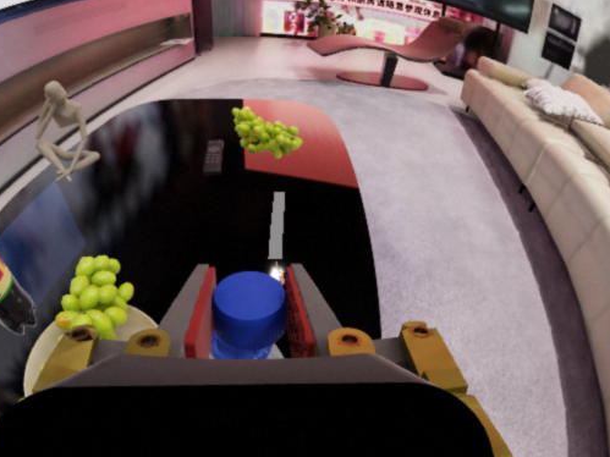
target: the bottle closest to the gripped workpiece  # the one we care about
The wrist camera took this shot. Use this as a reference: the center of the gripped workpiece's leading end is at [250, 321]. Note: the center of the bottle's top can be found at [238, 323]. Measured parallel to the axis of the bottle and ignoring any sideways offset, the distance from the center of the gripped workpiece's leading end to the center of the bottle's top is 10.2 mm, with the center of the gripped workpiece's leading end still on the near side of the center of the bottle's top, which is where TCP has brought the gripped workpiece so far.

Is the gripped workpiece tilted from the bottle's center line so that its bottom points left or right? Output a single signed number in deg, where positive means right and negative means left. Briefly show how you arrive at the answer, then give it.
Bottom at [250, 321]
10 mm back along its center line: [249, 304]
If it were straight, that would be at [249, 308]
The difference has a component of 0.6 px right
At about 2.56 px/mm, that's 0.6 / 2.56 = 0.2 mm
Its tail end leans asin(0.2 / 10) = 1° that way, so its bottom points left
Answer: -1
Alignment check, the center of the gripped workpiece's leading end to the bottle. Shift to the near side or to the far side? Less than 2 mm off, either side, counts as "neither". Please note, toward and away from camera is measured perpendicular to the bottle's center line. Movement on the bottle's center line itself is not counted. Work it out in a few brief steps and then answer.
Bottom at [250, 321], bottle at [238, 323]
Gap along the axis ≈ 10.2 mm
Pushed straight on, it lands at [250, 332]
Its miss has a component of 10.2 px to the near side
Scale that way ≈ 1.94 px/mm
Offset = 10.2 / 1.94 = 5.3 mm
Answer: Far side
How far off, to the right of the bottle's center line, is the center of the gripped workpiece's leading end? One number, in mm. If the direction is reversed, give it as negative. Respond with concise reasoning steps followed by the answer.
Bottom at [250, 321], bottle at [238, 323]
Gap along the axis ≈ 10.2 mm
Pushed straight on, it lands at [250, 332]
Its miss has a component of 11.6 px right
Scale that way ≈ 2.25 px/mm
Offset = 11.6 / 2.25 = 5.2 mm
Answer: 5.2
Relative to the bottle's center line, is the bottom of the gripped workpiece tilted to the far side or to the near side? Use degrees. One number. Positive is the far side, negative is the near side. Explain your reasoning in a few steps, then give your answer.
If it were straight, the gripped workpiece would be seen about 30° from end-on
It's seen about 41° from end-on
Its tail end leans 41 - 30 = 11° to the far side, so its bottom points to the near side
Answer: -11
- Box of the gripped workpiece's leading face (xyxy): [213, 296, 286, 350]
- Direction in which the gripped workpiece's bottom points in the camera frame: [0.00, 0.84, 0.54]
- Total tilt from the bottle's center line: 12°
